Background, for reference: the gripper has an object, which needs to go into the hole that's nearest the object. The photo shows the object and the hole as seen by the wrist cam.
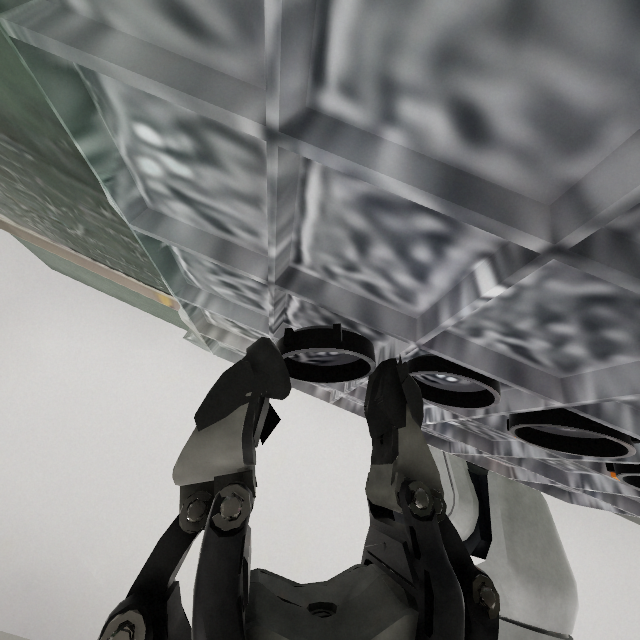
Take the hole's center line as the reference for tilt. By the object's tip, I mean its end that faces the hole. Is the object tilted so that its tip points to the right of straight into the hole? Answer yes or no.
no
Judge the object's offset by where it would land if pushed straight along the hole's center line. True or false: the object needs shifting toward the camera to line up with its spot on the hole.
False
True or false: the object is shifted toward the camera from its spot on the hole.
True
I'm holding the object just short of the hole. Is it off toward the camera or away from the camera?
It's off toward the camera.
